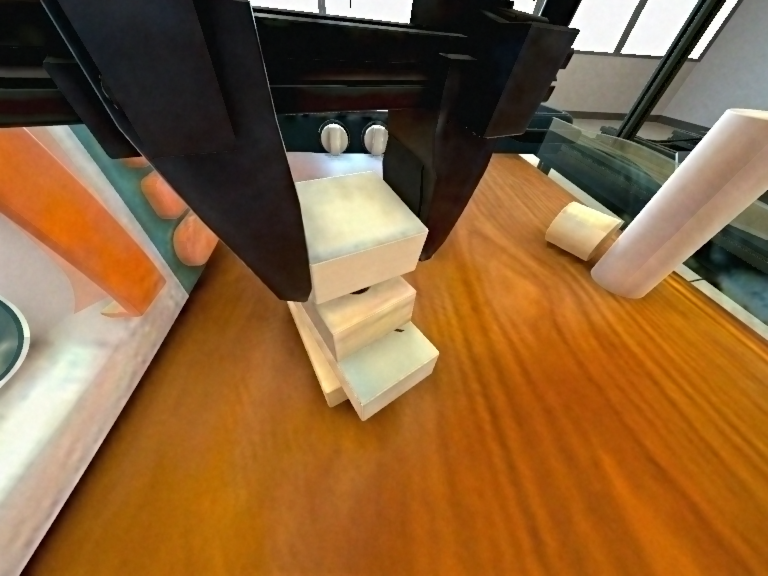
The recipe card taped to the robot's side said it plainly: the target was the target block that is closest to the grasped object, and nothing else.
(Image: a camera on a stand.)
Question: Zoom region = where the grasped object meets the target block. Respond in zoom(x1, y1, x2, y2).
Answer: zoom(240, 160, 490, 410)
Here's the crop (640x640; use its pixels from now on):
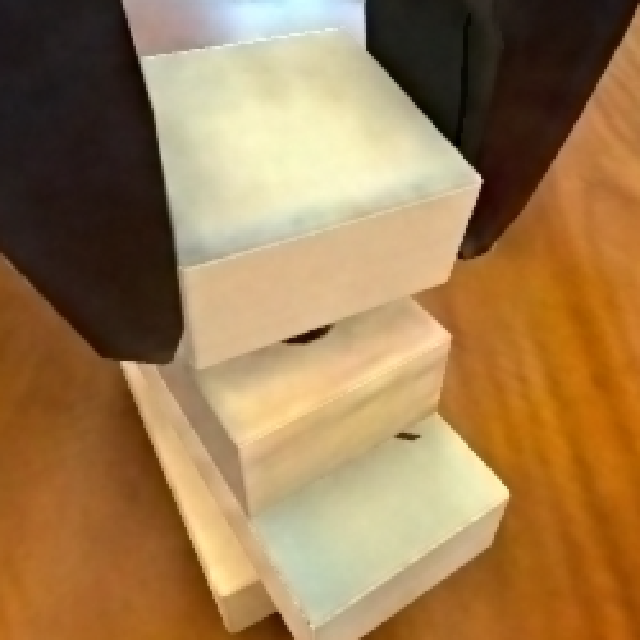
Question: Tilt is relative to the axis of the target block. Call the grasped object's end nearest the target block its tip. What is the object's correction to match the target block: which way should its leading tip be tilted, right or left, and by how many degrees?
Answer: Right, 4 degrees
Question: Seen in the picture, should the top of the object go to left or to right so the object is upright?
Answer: left
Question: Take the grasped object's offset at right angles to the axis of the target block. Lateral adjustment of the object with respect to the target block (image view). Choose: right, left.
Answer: Right
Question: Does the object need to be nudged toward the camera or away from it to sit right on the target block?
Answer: Toward it
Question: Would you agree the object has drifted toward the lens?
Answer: No
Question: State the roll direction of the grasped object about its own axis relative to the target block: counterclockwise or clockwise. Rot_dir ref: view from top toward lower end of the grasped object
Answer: clockwise
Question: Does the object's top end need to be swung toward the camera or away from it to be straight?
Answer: The top end needs to be swung away from the camera.
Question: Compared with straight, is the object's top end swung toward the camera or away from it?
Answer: The top end is swung toward the camera.
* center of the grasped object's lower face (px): (276, 233)
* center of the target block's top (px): (291, 313)
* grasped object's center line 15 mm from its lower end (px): (279, 125)
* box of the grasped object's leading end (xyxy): [107, 133, 449, 374]
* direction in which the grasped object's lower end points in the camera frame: [-0.14, 0.59, 0.79]
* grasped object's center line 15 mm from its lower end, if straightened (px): (268, 113)
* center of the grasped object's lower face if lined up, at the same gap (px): (288, 245)
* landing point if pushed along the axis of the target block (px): (280, 301)
